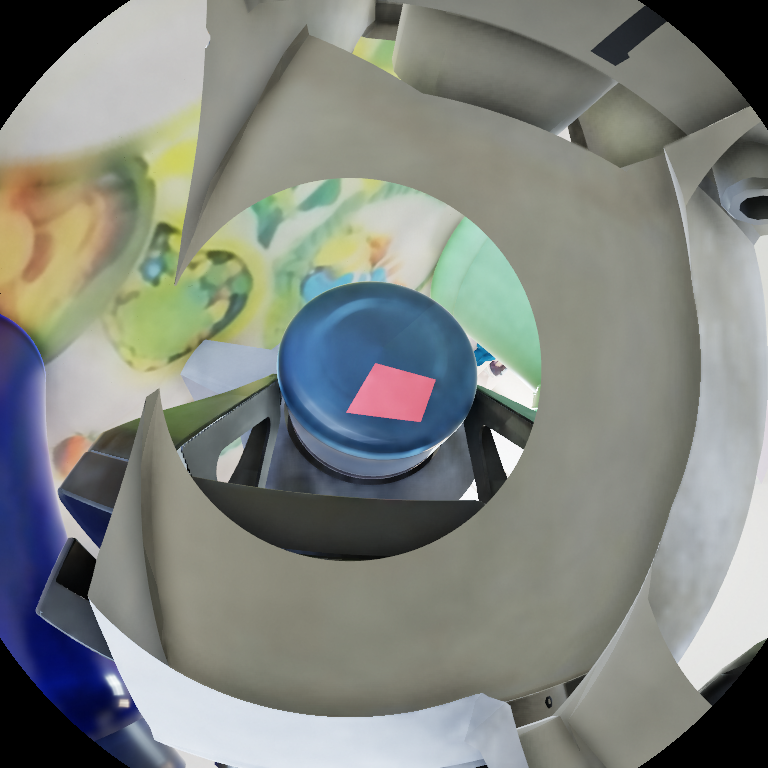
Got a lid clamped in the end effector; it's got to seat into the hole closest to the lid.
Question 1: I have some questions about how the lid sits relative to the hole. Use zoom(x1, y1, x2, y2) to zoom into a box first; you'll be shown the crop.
zoom(210, 300, 480, 570)
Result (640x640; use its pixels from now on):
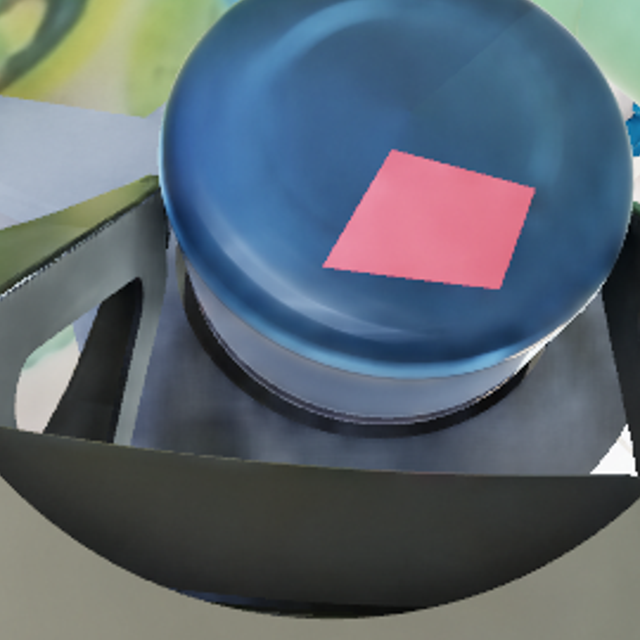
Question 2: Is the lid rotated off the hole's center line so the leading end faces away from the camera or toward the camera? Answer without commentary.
Away
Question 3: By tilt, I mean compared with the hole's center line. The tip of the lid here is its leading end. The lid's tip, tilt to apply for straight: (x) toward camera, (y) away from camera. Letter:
x
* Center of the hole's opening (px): (372, 250)
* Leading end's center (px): (379, 236)
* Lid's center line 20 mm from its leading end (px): (392, 183)
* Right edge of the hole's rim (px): (560, 290)
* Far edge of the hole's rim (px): (403, 112)
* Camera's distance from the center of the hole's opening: 14.5 cm
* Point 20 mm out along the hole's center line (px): (386, 188)
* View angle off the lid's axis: 26°
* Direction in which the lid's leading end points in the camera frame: [-0.15, 0.47, 0.87]
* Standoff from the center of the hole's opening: 6.2 mm
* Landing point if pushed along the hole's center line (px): (375, 254)
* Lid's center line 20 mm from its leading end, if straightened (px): (394, 168)
